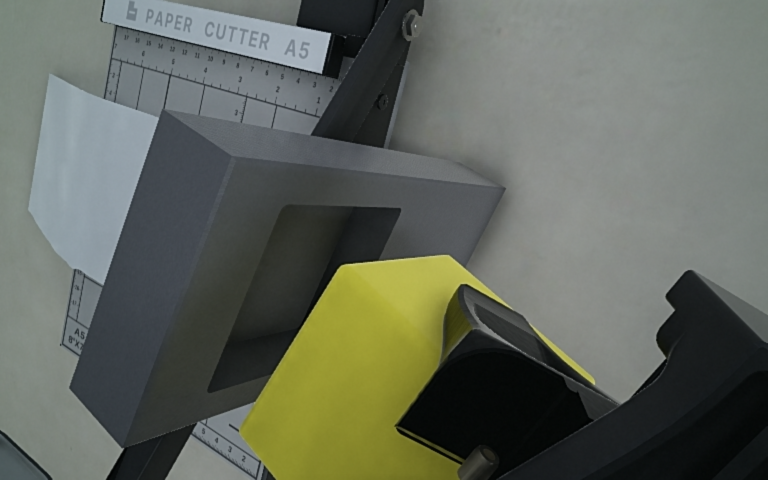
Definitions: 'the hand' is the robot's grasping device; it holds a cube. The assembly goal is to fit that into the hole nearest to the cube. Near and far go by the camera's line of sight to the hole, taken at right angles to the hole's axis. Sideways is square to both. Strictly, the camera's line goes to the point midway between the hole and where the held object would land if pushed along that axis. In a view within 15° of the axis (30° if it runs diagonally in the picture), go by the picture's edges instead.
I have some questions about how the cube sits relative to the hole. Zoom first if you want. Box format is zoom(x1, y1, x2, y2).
zoom(170, 50, 600, 480)
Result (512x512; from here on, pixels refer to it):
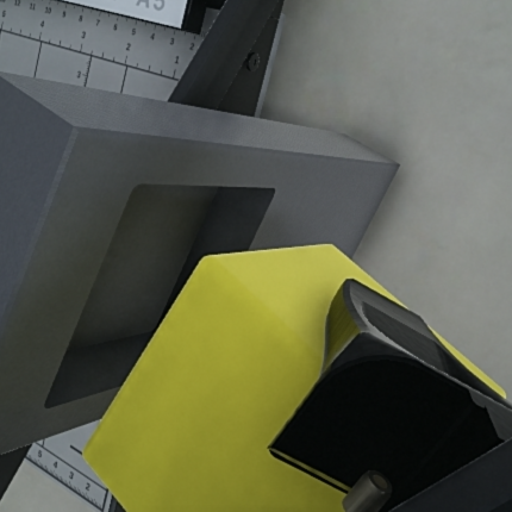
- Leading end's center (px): [213, 338]
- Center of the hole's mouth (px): [170, 289]
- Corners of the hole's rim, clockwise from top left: [134, 183], [277, 188], [194, 363], [41, 410]
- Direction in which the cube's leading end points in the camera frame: [-0.69, -0.61, 0.40]
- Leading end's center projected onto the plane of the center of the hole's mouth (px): [164, 300]
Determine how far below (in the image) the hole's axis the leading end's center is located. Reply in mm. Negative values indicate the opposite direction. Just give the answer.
+3
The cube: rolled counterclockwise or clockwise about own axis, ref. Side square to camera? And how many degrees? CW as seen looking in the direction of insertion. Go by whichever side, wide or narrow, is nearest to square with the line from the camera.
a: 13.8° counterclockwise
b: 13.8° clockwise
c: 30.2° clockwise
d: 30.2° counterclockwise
d
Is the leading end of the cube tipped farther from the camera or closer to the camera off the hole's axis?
Closer
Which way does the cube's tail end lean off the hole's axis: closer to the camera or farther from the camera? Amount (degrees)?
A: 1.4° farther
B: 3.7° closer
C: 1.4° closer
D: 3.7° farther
D
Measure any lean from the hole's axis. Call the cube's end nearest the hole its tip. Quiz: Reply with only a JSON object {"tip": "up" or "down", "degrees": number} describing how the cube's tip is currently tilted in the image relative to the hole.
{"tip": "up", "degrees": 6.9}
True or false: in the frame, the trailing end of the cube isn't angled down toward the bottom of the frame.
False
